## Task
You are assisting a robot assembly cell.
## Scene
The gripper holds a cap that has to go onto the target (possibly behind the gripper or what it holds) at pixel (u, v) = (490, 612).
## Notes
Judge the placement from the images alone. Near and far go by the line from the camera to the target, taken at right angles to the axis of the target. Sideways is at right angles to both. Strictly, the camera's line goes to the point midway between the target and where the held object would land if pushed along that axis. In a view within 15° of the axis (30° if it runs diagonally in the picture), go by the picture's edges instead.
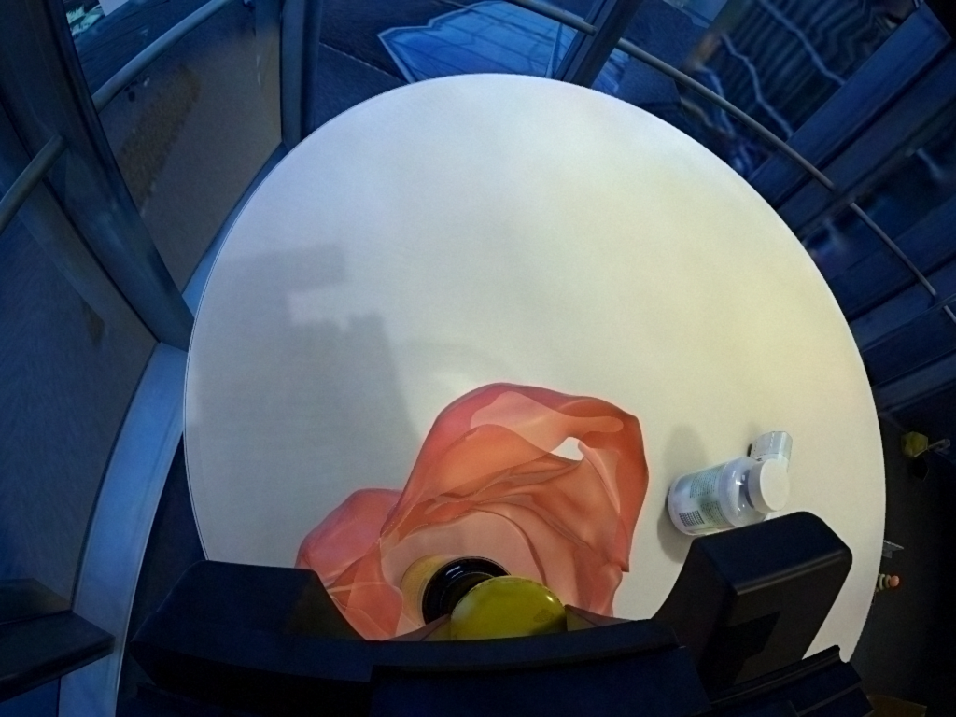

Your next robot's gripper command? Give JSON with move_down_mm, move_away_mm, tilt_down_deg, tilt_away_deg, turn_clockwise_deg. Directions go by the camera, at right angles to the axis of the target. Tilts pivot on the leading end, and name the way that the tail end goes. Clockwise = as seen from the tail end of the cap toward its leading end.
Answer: {"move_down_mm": -3.3, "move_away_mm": 5.5, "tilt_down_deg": -10, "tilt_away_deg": 18, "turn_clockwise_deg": 0}
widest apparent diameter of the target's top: 71 px
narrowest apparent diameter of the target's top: 67 px
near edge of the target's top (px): (458, 598)
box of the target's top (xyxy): [454, 577, 524, 646]
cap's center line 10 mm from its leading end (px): (509, 635)
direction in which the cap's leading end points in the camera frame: [0.05, 0.37, 0.93]
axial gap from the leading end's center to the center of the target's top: 37.7 mm
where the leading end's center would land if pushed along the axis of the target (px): (476, 614)
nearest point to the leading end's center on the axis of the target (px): (525, 625)
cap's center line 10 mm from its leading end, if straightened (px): (520, 633)
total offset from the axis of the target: 6.4 mm
